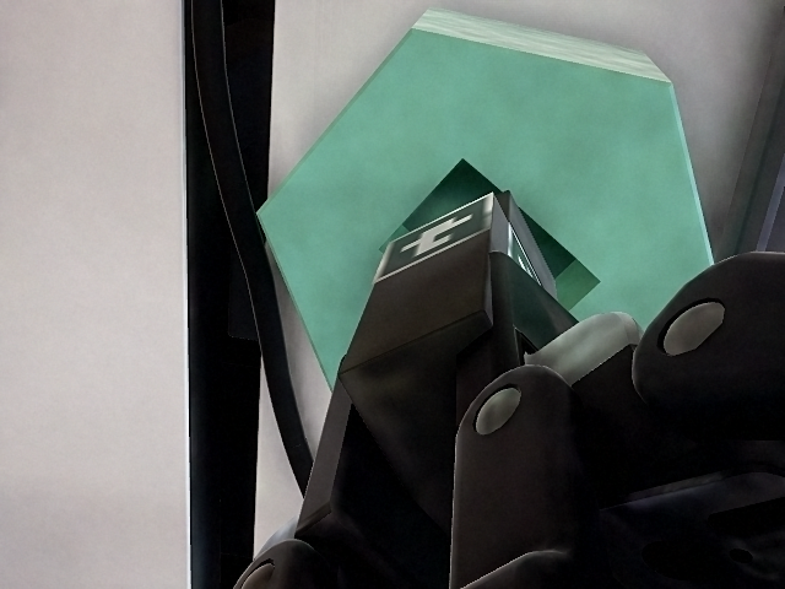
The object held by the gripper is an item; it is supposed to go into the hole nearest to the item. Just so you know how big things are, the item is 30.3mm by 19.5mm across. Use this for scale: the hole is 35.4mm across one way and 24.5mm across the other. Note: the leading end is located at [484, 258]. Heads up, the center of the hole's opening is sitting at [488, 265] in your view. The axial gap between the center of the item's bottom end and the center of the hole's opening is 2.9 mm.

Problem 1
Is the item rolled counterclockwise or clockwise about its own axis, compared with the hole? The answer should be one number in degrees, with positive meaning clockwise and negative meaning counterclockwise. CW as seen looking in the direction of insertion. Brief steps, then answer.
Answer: Across its leading end, its midline runs from [438, 279] to [532, 236]
Matched to the hole, that would run from [449, 293] to [521, 221]
So it's rolled about 21° clockwise
Answer: 21

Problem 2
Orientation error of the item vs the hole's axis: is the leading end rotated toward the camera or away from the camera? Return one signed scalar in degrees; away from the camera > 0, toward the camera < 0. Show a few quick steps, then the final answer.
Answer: If it were straight, the item would be seen about 21° from end-on
It's seen about 19° from end-on
Its back end leans 21 - 19 = 2° toward the camera, so its leading end points away from the camera
Answer: 2

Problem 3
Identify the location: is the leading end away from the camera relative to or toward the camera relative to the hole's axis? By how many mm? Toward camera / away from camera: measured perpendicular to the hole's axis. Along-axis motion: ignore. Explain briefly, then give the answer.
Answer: Leading end at [484, 258], hole at [488, 265]
Gap along the axis ≈ 2.9 mm
Pushed straight in, it lands at [485, 252]
Its miss has a component of 12.6 px toward the camera
Scale that way ≈ 4.93 px/mm
Offset = 12.6 / 4.93 = 2.6 mm
Answer: toward, 2.6 mm

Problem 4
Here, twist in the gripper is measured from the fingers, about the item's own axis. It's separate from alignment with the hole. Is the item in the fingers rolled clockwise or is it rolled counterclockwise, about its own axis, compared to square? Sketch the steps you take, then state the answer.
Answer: Across its leading end, its midline runs from [438, 279] to [532, 236]
Square in the fingers, that would run from [445, 289] to [525, 225]
So it's rolled about 14° clockwise
Answer: clockwise
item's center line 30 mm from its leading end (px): [479, 322]
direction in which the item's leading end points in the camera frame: [0.13, -0.37, 0.92]
